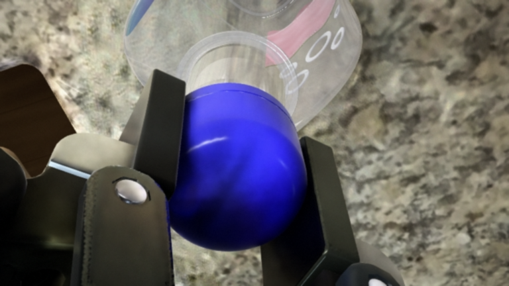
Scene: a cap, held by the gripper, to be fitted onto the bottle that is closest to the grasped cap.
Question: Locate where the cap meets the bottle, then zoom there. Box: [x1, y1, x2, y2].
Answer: [150, 30, 360, 240]
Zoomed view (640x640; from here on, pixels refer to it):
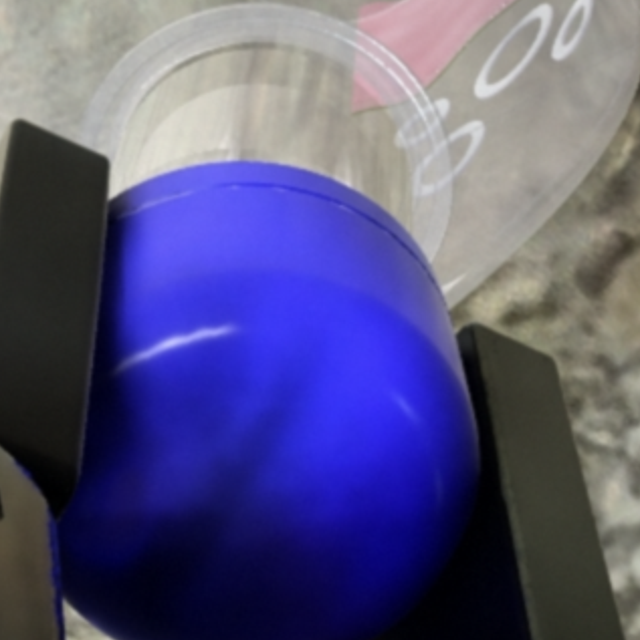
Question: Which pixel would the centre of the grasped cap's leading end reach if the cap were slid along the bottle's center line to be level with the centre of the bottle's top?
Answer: (245, 308)
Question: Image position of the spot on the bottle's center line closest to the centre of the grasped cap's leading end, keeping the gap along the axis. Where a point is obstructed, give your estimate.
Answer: (236, 351)
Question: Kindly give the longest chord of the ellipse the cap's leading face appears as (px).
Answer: 428 px
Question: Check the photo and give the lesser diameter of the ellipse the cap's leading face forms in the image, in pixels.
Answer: 370 px
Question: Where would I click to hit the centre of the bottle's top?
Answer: (244, 303)
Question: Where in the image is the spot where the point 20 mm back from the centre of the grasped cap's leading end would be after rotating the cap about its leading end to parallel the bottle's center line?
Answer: (211, 516)
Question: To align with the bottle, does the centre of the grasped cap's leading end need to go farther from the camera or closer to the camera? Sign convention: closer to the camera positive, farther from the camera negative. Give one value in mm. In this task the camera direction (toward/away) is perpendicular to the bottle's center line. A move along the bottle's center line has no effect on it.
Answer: 0.4
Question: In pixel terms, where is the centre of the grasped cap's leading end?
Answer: (238, 356)
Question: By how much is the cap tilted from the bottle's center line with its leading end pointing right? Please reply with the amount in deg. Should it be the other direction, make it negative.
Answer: -7
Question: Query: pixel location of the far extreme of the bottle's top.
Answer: (221, 443)
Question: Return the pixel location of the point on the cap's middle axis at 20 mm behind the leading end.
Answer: (252, 513)
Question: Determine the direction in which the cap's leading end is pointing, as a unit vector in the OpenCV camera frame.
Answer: [-0.08, -0.48, 0.87]
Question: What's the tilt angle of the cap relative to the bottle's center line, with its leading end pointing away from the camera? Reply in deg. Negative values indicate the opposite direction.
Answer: 2
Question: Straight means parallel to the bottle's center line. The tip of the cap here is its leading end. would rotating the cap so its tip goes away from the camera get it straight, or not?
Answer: no
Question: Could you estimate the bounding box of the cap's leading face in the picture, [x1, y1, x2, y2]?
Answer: [22, 158, 450, 531]
